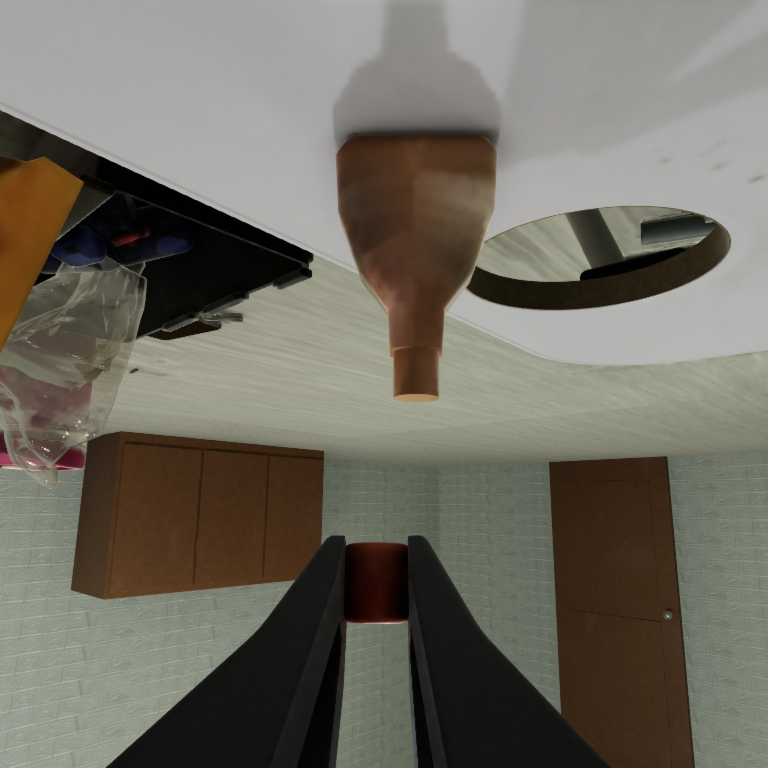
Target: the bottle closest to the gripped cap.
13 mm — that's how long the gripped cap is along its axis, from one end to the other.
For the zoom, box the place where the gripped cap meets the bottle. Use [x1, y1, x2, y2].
[190, 280, 560, 650]
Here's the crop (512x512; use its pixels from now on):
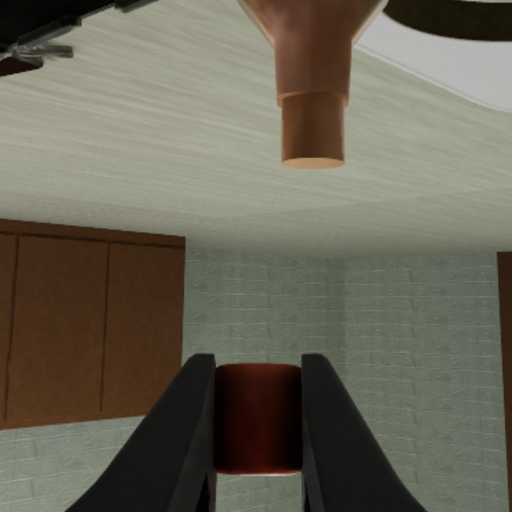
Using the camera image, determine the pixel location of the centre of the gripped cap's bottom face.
[258, 366]
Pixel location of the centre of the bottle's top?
[313, 163]
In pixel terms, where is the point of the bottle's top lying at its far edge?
[312, 169]
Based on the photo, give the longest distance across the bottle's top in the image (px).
64 px
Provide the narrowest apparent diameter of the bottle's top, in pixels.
12 px
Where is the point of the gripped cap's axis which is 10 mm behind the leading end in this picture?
[258, 445]
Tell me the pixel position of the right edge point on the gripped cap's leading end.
[305, 366]
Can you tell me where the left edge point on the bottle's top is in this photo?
[280, 163]
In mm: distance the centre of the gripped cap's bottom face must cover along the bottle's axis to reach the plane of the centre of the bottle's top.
28 mm
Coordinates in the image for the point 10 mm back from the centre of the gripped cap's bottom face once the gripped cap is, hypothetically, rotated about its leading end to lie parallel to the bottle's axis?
[257, 444]
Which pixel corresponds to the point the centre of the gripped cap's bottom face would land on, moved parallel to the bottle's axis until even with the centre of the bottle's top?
[261, 159]
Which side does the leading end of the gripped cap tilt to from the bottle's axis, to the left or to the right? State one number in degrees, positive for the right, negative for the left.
-1
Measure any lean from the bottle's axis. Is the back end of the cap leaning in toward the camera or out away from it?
toward
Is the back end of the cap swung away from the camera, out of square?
No
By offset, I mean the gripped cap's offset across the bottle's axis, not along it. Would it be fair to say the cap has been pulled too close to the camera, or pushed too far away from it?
pulled
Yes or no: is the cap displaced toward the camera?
Yes
